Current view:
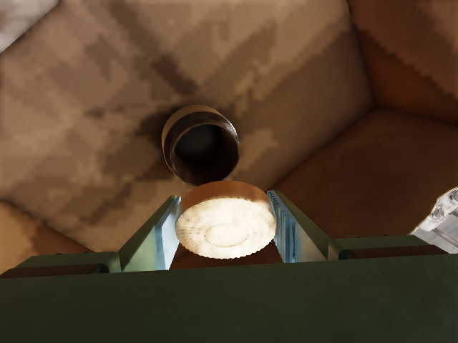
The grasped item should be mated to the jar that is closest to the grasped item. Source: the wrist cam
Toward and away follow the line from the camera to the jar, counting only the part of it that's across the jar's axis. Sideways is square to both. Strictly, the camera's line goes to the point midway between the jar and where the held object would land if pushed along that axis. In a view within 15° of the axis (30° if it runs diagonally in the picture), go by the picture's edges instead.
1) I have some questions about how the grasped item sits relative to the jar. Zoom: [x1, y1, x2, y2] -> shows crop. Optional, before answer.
[90, 30, 320, 260]
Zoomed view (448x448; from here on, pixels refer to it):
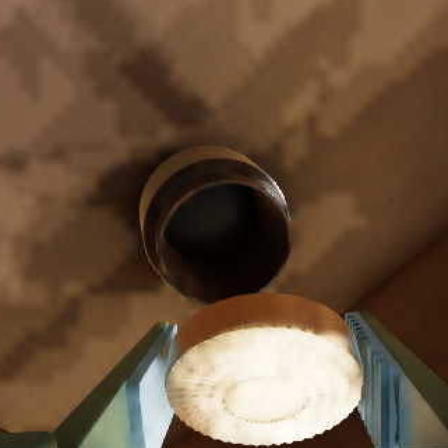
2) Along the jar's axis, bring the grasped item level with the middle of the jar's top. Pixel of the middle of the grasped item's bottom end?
[234, 299]
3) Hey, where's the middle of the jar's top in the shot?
[227, 246]
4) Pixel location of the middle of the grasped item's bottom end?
[264, 360]
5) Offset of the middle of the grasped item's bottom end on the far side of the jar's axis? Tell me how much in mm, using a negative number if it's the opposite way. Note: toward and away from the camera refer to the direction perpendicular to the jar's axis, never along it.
20
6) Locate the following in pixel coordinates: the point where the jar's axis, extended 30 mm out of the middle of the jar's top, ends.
[250, 286]
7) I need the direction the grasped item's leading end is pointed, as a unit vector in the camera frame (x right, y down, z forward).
[-0.04, -0.65, 0.76]
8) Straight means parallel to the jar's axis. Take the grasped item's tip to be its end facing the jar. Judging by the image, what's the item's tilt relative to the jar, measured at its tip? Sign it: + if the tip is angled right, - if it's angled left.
19°
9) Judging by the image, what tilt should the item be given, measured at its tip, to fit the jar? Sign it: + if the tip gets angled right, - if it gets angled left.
-19°
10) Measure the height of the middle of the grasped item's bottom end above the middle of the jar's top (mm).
38
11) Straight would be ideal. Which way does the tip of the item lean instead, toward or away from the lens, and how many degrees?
Toward the lens, 8°
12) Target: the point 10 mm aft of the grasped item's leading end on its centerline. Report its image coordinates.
[265, 388]
